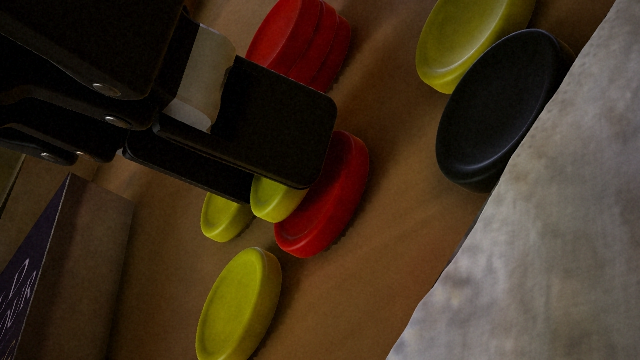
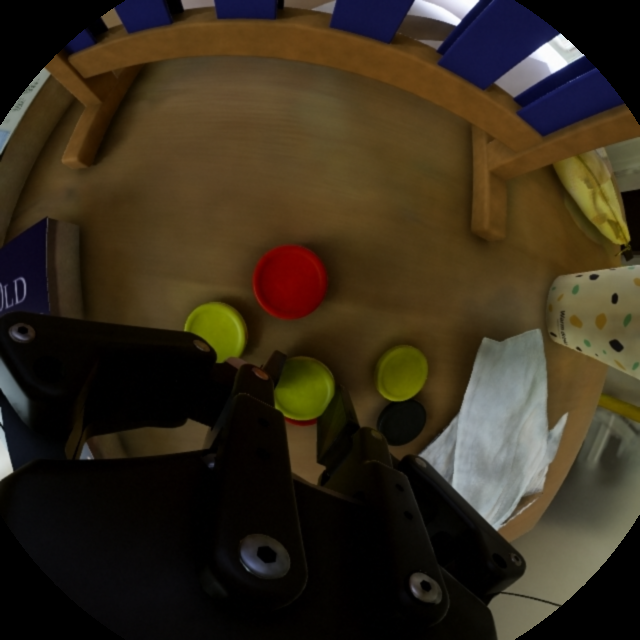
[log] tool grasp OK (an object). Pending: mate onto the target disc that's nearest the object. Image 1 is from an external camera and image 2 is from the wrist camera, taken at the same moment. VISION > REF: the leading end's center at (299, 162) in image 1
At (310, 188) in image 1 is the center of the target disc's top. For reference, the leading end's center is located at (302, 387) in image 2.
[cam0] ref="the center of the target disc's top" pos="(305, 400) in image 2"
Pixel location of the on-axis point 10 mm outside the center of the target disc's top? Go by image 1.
(275, 169)
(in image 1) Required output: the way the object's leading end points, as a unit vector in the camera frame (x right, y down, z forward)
[0.86, 0.38, 0.33]
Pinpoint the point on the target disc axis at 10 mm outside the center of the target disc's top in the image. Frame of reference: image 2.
(307, 408)
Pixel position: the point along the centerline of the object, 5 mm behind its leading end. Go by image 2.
(301, 391)
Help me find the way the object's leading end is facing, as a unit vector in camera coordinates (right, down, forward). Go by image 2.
[-0.04, -0.13, 0.99]
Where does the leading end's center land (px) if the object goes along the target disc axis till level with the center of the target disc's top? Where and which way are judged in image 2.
(301, 385)
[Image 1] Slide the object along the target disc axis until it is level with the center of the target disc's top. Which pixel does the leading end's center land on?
(307, 167)
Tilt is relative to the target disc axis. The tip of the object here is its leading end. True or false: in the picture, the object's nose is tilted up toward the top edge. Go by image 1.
True
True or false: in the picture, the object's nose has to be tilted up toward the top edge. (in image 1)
False
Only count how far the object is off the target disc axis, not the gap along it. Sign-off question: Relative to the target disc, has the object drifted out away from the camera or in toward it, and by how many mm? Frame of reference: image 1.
Out away from the camera, 7 mm
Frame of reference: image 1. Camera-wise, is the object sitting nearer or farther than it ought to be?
farther
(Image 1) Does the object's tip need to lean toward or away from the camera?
It needs to lean away from the camera.
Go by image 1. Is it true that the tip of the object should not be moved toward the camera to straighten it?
Yes
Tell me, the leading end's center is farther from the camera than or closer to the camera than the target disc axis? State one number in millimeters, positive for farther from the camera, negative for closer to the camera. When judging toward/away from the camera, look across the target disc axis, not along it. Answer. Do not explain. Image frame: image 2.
-8
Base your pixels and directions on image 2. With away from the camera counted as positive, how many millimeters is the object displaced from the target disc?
-8 mm
